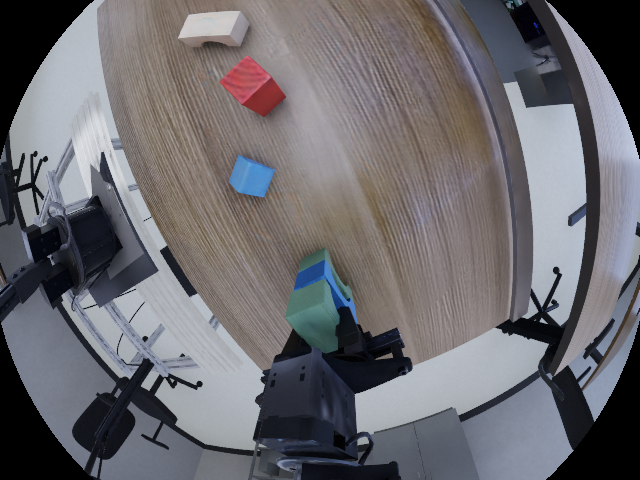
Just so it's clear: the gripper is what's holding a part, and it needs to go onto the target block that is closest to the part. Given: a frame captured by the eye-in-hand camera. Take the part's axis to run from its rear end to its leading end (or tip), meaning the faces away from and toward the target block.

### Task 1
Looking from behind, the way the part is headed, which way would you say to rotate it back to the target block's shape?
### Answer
Counterclockwise.

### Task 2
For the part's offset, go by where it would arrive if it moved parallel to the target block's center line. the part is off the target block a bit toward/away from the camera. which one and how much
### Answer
toward, 2 mm

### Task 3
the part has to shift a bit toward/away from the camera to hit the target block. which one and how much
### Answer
away, 2 mm
